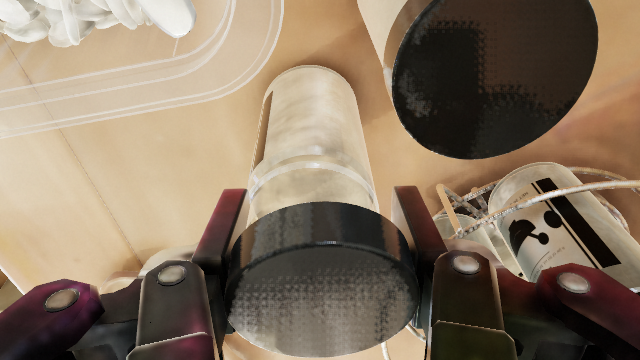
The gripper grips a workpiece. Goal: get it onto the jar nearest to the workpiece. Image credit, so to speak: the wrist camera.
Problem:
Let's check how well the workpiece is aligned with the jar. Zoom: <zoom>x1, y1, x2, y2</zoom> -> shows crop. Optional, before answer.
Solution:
<zoom>200, 60, 500, 360</zoom>
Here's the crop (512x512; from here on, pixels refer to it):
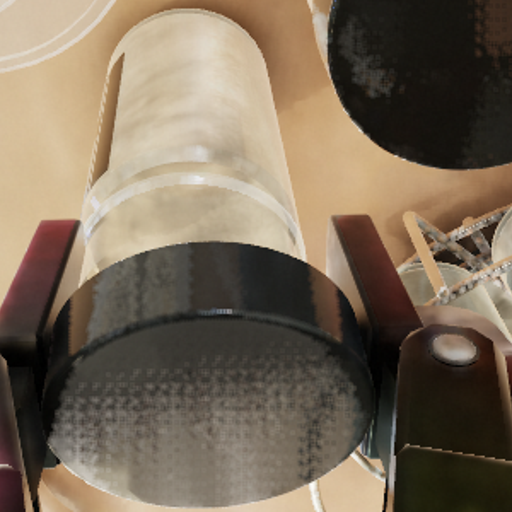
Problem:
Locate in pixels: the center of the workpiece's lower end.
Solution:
(205, 352)
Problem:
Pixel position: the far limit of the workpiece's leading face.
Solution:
(207, 438)
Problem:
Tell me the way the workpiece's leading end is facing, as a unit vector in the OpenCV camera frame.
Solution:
[-0.05, -0.64, 0.77]
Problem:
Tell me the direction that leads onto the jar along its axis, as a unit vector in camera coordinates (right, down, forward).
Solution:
[-0.04, -0.59, 0.81]
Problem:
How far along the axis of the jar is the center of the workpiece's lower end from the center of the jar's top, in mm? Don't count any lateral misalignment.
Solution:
15 mm
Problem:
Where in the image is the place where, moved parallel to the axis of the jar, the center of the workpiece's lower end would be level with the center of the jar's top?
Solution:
(201, 282)
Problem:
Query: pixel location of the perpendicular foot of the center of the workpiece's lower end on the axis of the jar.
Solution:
(193, 391)
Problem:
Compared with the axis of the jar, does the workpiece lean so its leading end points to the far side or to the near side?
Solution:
Near side
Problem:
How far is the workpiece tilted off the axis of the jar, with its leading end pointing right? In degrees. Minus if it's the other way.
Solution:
-1
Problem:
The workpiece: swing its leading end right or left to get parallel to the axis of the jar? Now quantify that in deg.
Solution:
Right, 1 deg
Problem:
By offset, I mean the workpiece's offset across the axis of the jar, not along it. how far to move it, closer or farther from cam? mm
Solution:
farther, 9 mm
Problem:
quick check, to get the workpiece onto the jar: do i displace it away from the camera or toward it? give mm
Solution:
away from the camera, 9 mm
